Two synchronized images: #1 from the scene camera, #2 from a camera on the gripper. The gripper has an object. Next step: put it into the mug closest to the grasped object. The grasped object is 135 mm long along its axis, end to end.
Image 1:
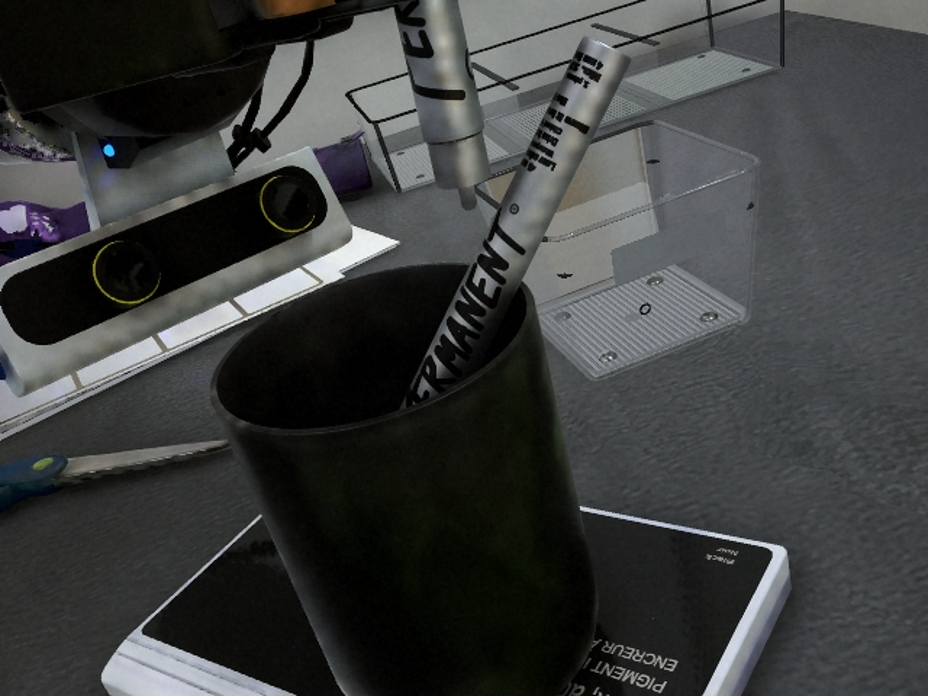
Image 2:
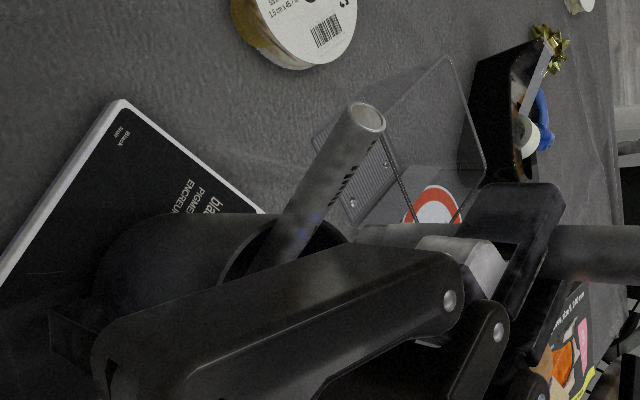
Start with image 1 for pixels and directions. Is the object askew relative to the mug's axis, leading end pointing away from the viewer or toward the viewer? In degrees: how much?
Toward, 3°
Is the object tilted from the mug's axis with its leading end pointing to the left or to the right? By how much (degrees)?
Left, 2°
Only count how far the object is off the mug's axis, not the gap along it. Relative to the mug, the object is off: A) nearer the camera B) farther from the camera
A
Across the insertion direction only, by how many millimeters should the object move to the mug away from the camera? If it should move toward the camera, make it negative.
+6.5 mm
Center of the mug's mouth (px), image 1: (371, 337)
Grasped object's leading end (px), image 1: (470, 210)
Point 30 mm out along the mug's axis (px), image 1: (334, 226)
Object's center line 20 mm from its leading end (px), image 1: (451, 124)
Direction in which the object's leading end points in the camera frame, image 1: [0.21, 0.89, 0.40]
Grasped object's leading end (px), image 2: (354, 242)
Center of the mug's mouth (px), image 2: (298, 322)
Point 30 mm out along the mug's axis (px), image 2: (358, 338)
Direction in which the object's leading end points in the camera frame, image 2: [-0.66, 0.03, 0.75]
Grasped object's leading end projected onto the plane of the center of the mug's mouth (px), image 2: (300, 238)
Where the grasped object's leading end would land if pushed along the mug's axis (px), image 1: (497, 312)
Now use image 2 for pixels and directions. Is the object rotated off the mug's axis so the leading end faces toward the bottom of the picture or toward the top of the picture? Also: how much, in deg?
Down, 1°
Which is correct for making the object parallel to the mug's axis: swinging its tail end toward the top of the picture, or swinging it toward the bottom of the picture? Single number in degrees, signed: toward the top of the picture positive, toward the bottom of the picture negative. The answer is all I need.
-1
